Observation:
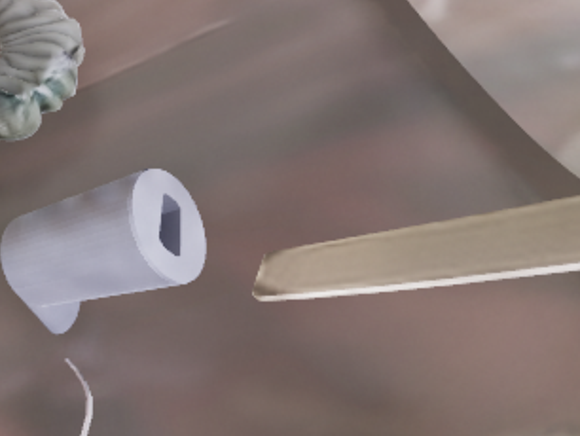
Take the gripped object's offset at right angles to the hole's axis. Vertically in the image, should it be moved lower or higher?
Higher

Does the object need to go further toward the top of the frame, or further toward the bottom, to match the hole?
Further toward the top

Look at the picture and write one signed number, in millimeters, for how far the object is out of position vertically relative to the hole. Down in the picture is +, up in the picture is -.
+9.2 mm

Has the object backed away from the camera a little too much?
No
